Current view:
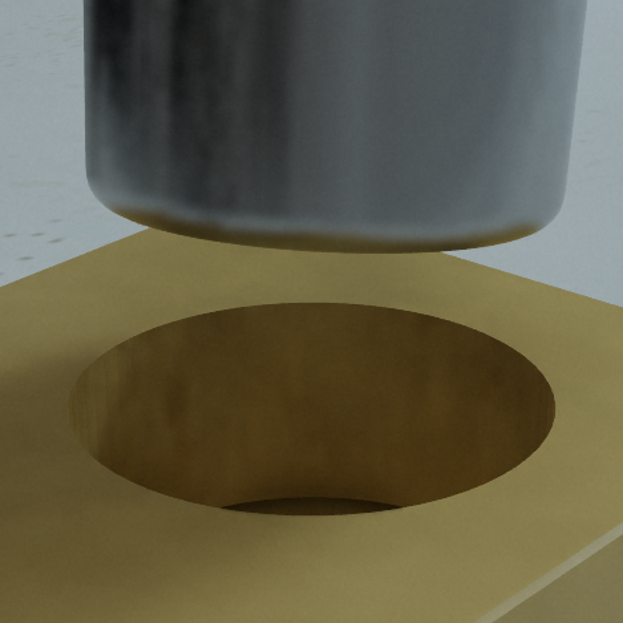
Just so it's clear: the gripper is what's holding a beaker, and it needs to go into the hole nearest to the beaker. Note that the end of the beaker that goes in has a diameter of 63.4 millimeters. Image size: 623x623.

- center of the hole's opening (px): [311, 398]
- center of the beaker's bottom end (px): [324, 209]
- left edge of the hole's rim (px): [68, 398]
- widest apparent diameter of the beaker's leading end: 461 px
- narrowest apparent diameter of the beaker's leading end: 86 px
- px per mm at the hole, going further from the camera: 3.3
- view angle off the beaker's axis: 80°
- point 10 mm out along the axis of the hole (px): [311, 327]
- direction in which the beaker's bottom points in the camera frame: [-0.05, 0.92, 0.40]
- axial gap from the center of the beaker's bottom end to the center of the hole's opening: 21.1 mm
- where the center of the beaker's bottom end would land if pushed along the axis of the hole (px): [324, 357]
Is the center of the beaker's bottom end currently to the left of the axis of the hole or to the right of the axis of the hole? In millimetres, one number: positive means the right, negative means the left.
1.7
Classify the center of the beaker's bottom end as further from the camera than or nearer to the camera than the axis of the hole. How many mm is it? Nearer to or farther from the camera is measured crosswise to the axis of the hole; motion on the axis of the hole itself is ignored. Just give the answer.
further, 13.0 mm
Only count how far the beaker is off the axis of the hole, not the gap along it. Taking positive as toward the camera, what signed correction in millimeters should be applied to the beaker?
+13.0 mm
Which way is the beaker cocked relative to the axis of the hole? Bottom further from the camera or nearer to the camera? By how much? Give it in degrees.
nearer, 10°
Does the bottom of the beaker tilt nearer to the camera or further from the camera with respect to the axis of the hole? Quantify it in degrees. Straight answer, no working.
nearer, 10°
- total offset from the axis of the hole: 13.1 mm
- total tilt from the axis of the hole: 10°
